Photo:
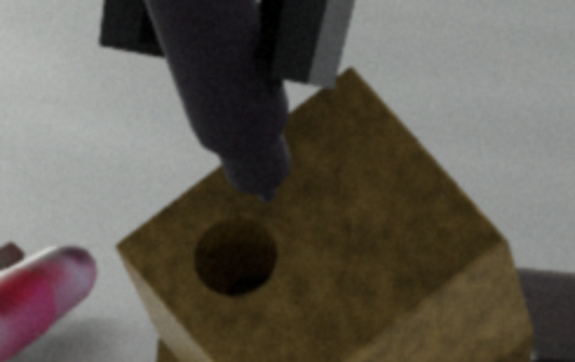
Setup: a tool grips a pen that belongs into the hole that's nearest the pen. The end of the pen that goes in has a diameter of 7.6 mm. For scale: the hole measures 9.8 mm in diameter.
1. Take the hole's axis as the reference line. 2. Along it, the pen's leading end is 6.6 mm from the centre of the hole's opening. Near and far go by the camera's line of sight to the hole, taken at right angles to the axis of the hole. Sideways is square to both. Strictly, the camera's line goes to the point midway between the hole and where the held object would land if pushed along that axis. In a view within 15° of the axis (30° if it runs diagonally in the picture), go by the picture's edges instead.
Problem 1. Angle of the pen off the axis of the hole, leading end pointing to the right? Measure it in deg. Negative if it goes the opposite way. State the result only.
-1
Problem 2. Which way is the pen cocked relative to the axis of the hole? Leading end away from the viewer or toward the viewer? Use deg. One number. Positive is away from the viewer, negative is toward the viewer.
-1
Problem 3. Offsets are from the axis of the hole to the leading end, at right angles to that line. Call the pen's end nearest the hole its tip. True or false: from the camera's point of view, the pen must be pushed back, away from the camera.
False
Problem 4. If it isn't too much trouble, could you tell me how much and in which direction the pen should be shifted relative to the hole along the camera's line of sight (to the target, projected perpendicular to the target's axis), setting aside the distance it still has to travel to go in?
2.1 mm toward the camera
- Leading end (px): (268, 197)
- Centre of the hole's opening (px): (235, 256)
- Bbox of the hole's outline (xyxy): [193, 218, 277, 295]
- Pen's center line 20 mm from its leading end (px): (240, 116)
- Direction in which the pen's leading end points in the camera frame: [0.14, 0.42, 0.90]
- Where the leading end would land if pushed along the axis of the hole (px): (277, 221)
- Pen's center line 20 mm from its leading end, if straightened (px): (238, 121)
